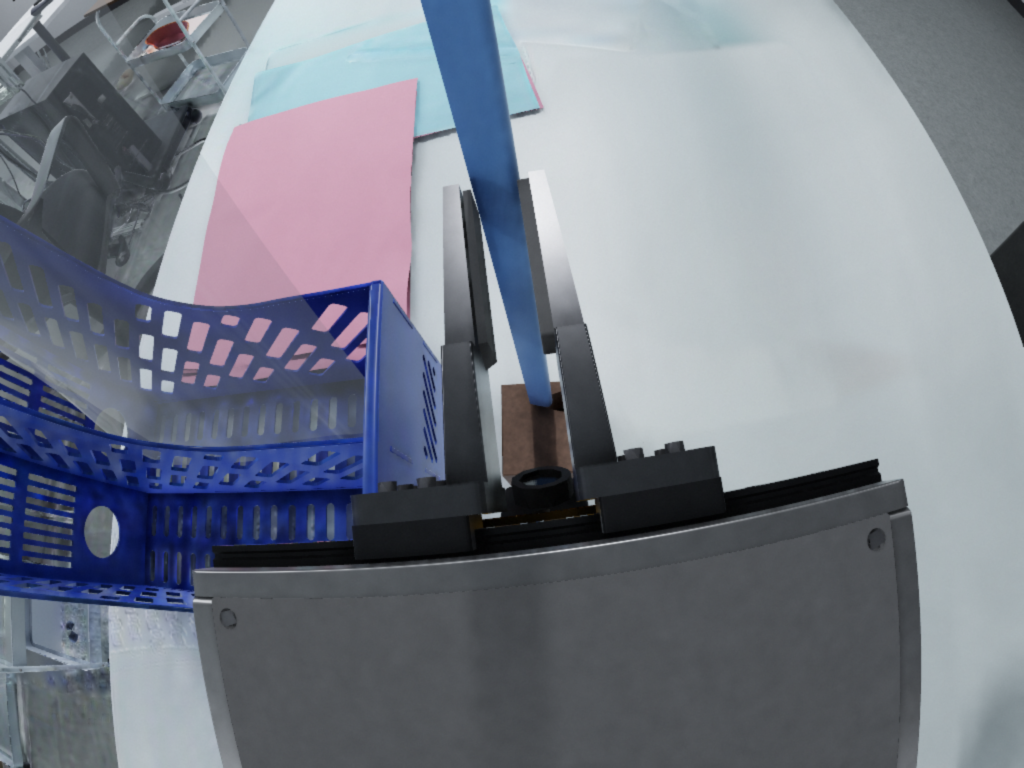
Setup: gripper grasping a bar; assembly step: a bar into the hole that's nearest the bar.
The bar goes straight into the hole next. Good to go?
No. Shift the bar 8.9 mm right. Then slide it straight in.
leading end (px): (541, 400)
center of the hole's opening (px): (557, 401)
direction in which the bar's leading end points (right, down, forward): [0.12, 0.35, 0.93]
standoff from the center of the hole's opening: 2.6 mm
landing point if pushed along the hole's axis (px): (541, 402)
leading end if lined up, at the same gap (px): (557, 400)
